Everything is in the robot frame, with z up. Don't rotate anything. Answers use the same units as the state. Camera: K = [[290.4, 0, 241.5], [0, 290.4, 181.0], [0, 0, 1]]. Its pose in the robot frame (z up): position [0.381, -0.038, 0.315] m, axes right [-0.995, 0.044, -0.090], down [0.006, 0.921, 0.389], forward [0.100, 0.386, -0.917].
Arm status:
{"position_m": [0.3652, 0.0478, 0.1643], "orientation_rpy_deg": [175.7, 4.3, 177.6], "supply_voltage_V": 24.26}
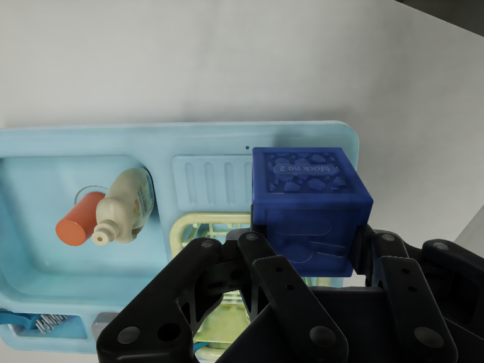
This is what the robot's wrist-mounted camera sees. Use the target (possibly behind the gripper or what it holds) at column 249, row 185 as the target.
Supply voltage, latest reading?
24.26 V

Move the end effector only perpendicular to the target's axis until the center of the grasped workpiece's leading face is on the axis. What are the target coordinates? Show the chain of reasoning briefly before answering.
Now at [0.3652, 0.0478, 0.1643]
Move by [0.0317, 0.0181, 0.0000]
x: 0.3652 + 0.0317 = 0.3969
y: 0.0478 + 0.0181 = 0.0659
z: 0.1643 + 0.0000 = 0.1643
So: [0.3969, 0.0659, 0.1643]
